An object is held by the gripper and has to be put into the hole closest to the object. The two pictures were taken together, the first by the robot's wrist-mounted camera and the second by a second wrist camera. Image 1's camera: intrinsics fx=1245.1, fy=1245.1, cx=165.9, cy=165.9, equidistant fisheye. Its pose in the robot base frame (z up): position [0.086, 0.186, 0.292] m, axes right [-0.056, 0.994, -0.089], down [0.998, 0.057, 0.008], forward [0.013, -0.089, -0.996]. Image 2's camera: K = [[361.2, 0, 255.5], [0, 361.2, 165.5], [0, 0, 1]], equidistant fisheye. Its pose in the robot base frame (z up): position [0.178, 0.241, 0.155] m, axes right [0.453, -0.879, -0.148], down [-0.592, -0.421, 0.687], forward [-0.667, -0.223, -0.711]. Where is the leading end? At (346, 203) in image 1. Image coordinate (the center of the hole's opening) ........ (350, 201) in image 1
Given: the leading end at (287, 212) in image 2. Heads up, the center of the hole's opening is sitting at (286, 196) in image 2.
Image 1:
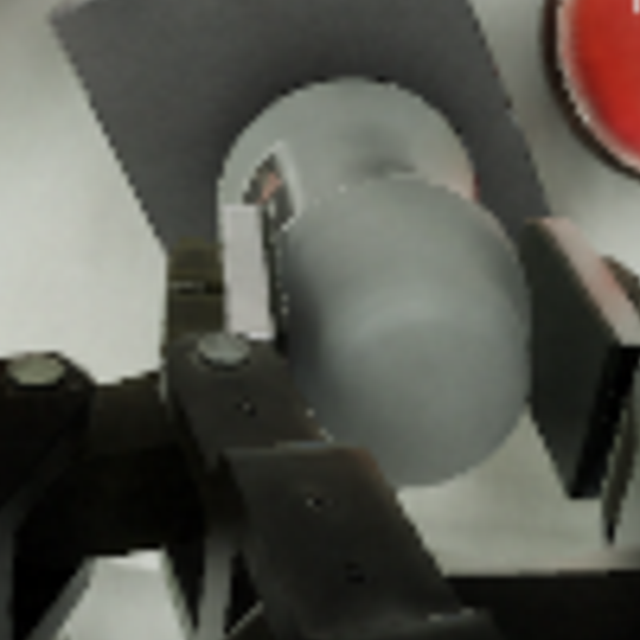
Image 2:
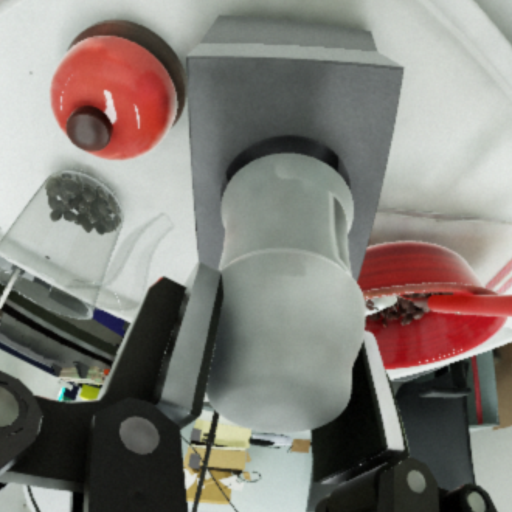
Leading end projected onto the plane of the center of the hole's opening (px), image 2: (285, 201)
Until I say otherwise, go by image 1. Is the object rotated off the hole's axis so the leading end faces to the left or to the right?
Left
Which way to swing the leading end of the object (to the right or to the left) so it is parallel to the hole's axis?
Right
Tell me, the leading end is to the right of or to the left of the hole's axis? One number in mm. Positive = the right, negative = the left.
-0.7
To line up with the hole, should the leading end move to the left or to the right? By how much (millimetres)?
0.7 mm right
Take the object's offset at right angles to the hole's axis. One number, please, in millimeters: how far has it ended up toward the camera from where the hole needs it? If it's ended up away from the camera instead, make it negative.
+2.2 mm
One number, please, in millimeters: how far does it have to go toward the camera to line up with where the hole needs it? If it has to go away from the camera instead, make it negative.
-2.2 mm
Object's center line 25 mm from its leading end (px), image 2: (285, 260)
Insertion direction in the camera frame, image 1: [0.10, -0.32, 0.94]
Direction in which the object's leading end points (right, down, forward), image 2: [0.09, -0.44, 0.89]
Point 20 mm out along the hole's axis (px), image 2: (291, 231)
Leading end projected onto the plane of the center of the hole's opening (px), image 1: (345, 190)
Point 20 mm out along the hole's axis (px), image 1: (354, 245)
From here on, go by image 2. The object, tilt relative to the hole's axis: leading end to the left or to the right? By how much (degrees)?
5° right
